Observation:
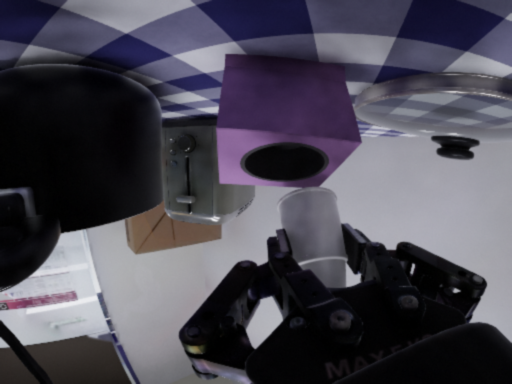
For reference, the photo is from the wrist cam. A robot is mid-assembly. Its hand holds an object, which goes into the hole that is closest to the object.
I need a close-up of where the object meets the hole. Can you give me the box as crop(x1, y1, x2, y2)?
crop(160, 110, 360, 310)
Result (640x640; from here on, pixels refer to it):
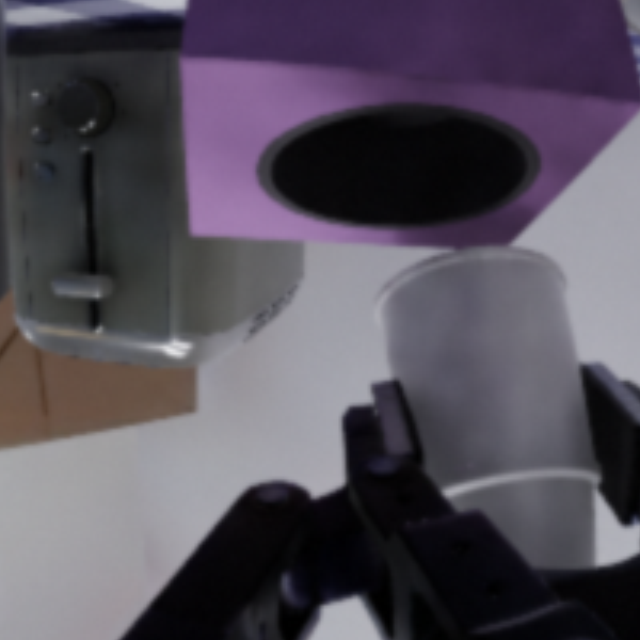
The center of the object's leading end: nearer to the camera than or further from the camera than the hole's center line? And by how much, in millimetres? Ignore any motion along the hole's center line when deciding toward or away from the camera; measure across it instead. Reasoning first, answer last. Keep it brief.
Leading end at [470, 298], hole at [399, 176]
Gap along the axis ≈ 16.2 mm
Pushed straight in, it lands at [466, 234]
Its miss has a component of 61.2 px further from the camera
Scale that way ≈ 1.83 px/mm
Offset = 61.2 / 1.83 = 33.4 mm
Answer: 33.4 mm further
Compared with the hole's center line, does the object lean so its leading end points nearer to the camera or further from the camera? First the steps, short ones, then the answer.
If it were straight, the object would be seen about 73° from end-on
It's seen about 61° from end-on
Its rear end leans 73 - 61 = 12° nearer to the camera, so its leading end points further from the camera
Answer: further
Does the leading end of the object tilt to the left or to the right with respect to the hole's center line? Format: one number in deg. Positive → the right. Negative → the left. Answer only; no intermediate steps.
-6
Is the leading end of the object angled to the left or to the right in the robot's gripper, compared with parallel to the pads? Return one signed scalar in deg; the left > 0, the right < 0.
1
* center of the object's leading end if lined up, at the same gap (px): [402, 251]
